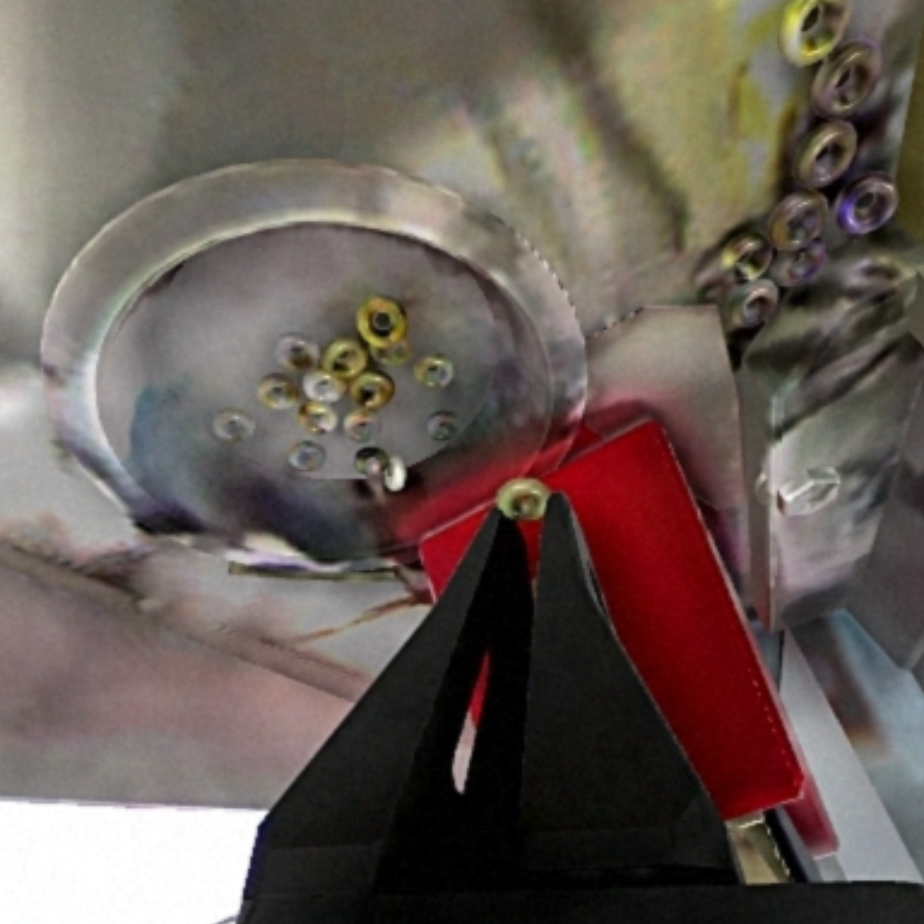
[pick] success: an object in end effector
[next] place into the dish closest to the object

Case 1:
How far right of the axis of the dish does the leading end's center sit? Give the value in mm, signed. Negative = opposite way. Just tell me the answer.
34.0
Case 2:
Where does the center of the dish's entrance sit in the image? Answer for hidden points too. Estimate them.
x=348, y=435
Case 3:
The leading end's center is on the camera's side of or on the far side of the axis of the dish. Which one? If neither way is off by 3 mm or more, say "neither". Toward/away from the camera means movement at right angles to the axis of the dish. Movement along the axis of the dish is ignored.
neither
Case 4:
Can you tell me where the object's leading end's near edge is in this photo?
x=523, y=474
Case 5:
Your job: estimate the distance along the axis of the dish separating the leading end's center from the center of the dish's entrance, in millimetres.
26.3 mm
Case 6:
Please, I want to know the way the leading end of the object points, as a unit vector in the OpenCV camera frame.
[0.01, -0.82, 0.57]
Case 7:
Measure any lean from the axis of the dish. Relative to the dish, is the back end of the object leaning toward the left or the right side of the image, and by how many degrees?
Toward the left side, 13 degrees
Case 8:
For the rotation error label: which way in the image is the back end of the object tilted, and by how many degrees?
Left, 13°
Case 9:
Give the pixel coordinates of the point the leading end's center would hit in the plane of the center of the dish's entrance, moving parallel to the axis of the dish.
x=496, y=405
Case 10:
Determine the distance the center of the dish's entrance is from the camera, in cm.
14.4 cm
